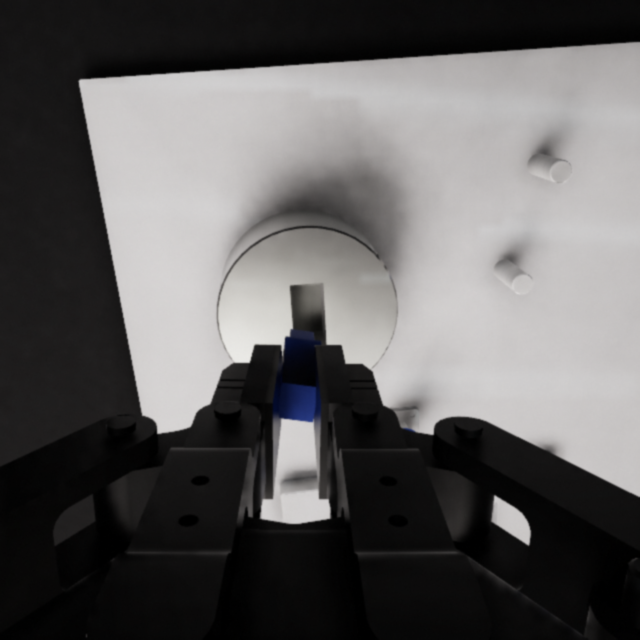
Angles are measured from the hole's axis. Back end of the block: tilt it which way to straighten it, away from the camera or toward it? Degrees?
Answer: Away from the camera, 2.3°
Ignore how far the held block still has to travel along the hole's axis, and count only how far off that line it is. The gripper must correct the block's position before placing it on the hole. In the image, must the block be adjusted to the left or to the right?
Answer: To the right
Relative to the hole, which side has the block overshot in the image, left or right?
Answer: Left
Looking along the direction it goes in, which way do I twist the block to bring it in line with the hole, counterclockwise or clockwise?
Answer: Twist it 12.2° counterclockwise.
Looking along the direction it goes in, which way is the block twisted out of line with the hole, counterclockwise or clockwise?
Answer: It's twisted 12.2° clockwise out of line.
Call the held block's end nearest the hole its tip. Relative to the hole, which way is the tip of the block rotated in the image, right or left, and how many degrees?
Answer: Right, 3.2 degrees
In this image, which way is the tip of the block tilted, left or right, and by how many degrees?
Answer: Right, 3.2 degrees
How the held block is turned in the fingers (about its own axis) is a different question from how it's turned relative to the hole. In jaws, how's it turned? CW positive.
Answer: +8.0°
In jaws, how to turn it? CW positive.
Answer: -8.0°
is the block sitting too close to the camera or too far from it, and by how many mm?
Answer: too close to the camera, 1 mm
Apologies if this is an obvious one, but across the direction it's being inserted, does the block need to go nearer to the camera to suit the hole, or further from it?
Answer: further
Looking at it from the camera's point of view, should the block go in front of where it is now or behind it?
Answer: behind
